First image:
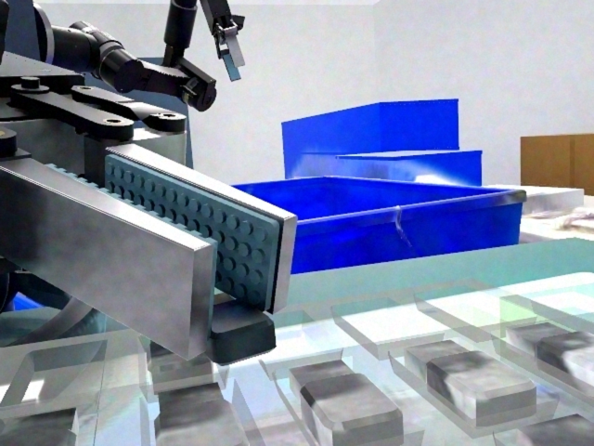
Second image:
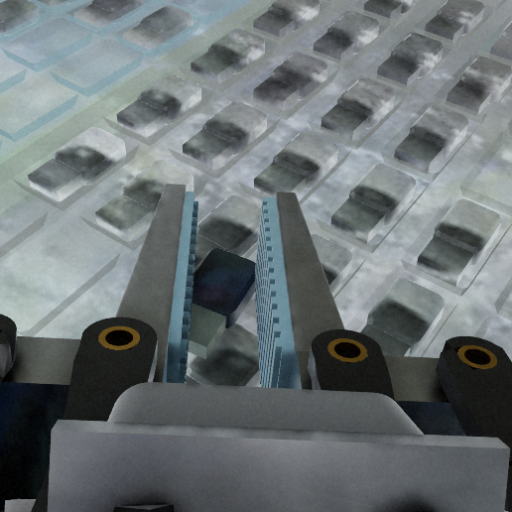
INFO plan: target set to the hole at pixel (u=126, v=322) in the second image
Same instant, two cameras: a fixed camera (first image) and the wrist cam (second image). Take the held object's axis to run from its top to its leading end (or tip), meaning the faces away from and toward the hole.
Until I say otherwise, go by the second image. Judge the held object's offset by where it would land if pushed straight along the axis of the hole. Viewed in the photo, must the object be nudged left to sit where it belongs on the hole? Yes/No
Yes

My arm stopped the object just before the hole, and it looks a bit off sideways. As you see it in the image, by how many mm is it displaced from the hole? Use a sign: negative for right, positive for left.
-20.5 mm

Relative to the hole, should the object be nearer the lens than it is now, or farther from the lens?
Farther

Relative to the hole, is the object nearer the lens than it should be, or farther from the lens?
Nearer

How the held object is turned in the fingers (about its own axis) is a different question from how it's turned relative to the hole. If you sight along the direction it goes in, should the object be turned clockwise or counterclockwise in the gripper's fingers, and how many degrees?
Counterclockwise, 25 degrees

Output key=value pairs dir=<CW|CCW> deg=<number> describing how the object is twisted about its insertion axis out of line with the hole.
dir=CCW deg=11

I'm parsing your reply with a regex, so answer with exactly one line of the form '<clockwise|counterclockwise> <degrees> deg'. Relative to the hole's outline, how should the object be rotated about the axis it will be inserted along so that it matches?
clockwise 11 deg

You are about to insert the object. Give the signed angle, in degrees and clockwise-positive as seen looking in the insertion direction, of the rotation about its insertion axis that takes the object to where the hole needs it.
+11°

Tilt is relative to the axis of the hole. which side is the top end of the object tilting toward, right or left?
right

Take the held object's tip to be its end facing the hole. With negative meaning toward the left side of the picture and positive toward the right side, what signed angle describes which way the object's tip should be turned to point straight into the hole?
+4°

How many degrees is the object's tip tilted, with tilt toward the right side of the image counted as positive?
-4°
